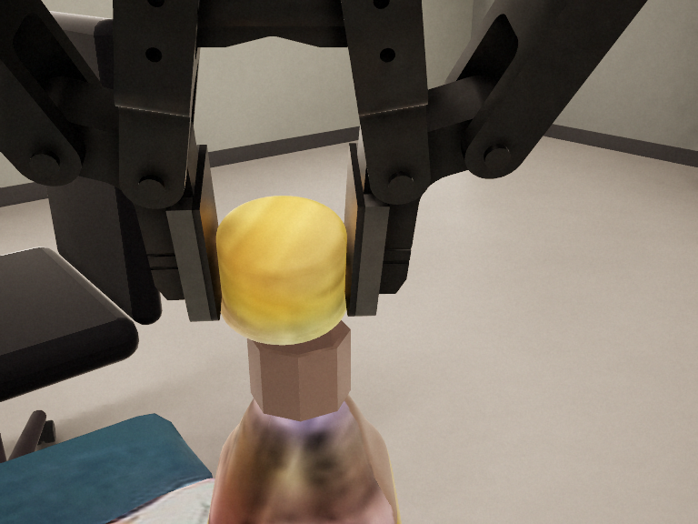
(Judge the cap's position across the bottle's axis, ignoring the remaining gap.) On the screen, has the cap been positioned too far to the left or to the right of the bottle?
It has been positioned too far to the left.
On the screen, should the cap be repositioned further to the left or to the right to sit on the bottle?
It should be repositioned further to the right.
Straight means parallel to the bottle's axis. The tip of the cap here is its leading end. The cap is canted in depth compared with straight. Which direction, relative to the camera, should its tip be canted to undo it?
Toward the camera
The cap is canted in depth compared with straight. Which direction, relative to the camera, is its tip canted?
Away from the camera
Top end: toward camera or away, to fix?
away
